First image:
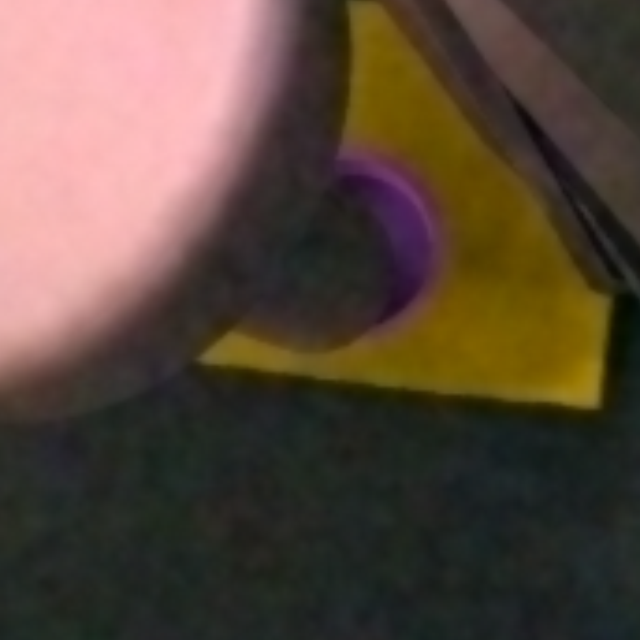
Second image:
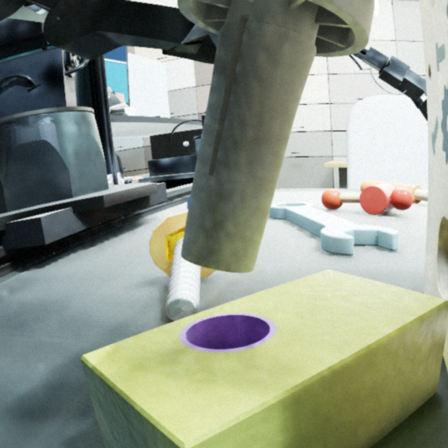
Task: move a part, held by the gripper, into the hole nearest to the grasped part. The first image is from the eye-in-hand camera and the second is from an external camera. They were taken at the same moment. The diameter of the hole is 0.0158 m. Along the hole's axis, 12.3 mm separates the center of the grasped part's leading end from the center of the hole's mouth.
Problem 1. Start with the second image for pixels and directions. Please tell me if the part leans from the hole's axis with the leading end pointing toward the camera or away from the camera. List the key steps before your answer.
If it were straight, the part would be seen about 76° from end-on
It's seen about 79° from end-on
Its top leans 79 - 76 = 3° away from the camera, so its leading end points toward the camera
=> toward
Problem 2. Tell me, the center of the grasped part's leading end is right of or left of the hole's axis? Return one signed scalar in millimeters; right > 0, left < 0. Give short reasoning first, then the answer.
Leading end at [217, 262], hole at [227, 330]
Gap along the axis ≈ 12.3 mm
Pushed straight in, it lands at [223, 324]
Its miss has a component of 3.9 px left
Scale that way ≈ 5.26 px/mm
Offset = 3.9 / 5.26 = 0.7 mm
=> -0.7
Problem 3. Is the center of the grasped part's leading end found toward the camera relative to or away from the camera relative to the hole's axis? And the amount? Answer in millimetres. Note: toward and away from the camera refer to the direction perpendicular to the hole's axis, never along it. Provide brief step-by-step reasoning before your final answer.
Leading end at [217, 262], hole at [227, 330]
Gap along the axis ≈ 12.3 mm
Pushed straight in, it lands at [223, 324]
Its miss has a component of 7.0 px away from the camera
Scale that way ≈ 2.04 px/mm
Offset = 7.0 / 2.04 = 3.4 mm
=> away, 3.4 mm
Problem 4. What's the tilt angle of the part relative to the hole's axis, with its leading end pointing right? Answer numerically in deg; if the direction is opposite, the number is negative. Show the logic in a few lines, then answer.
Leading end at [217, 262]
30 mm back along its center line: [252, 103]
If it were straight, that would be at [202, 98]
The difference has a component of 50.4 px right
At about 5.83 px/mm, that's 50.4 / 5.83 = 8.6 mm
Its top leans asin(8.6 / 30) = 17° that way, so its leading end points left
=> -17
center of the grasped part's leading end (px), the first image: [316, 273]
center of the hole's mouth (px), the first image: [346, 244]
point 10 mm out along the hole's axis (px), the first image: [339, 237]
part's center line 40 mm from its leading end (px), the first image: [90, 127]
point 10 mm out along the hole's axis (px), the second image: [222, 279]
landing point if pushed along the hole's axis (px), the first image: [326, 277]
